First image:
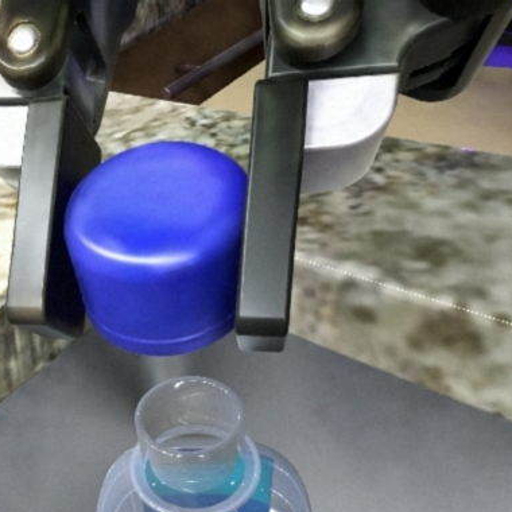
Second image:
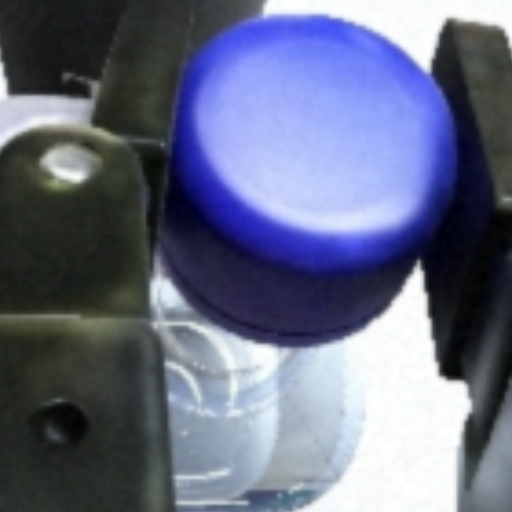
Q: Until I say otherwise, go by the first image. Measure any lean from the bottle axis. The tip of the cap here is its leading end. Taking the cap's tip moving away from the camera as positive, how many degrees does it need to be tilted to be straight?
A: -12°

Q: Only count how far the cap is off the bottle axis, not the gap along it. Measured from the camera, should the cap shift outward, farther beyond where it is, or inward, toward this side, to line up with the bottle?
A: Outward

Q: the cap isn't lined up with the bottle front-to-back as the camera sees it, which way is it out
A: forward, toward the camera

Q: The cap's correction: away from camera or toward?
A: Away from the camera.

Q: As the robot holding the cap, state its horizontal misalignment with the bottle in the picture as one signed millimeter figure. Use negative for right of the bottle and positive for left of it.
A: +1.7 mm

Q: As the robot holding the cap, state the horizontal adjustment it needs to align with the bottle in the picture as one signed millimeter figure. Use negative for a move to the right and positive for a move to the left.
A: -1.7 mm
